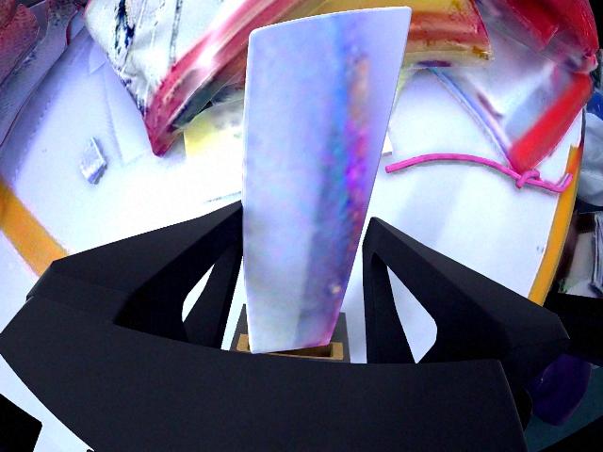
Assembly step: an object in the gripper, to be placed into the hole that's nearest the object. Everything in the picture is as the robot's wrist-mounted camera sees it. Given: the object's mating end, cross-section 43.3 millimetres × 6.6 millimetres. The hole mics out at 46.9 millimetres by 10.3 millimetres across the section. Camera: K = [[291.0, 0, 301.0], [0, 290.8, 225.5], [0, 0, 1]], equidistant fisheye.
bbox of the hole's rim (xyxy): [246, 336, 333, 357]
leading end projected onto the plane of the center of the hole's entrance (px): (289, 351)
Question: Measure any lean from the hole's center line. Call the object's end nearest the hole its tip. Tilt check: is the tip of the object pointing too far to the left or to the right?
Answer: left
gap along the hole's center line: 0.53 cm
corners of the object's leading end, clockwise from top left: (249, 344), (325, 335), (329, 345), (250, 354)
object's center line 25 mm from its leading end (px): (295, 315)
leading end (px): (289, 345)
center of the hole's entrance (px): (290, 347)
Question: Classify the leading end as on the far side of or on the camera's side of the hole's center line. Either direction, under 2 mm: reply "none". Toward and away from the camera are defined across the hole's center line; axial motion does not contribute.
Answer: camera's side
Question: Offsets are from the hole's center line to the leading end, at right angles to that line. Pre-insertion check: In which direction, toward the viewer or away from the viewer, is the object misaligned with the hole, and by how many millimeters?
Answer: Toward the viewer, 3.0 mm
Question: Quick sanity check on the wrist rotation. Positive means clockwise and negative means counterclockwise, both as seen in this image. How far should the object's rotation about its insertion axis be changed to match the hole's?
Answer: 17°
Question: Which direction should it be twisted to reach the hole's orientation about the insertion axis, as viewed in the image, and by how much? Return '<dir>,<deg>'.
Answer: clockwise,17
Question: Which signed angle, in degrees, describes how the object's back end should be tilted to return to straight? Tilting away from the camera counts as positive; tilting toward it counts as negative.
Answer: +5°
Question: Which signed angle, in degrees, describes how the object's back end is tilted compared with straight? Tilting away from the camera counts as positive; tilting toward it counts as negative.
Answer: -5°
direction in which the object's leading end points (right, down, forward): [-0.13, 0.84, 0.52]
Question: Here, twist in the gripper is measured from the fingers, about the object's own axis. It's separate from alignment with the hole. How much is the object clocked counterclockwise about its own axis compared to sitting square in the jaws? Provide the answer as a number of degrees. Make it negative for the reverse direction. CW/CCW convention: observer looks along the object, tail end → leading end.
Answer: 16
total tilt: 7°
